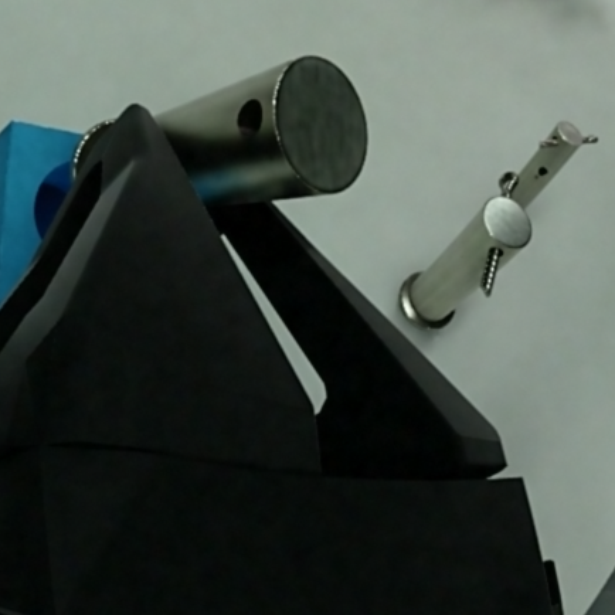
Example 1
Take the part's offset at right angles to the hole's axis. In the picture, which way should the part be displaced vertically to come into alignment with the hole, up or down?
Down
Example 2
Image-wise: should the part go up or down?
Down
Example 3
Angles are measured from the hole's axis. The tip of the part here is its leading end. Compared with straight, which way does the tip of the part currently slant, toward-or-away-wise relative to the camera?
Away from the camera
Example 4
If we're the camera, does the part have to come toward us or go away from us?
toward us
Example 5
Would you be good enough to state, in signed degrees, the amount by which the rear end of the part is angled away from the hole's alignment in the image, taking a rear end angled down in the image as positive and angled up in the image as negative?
+4°
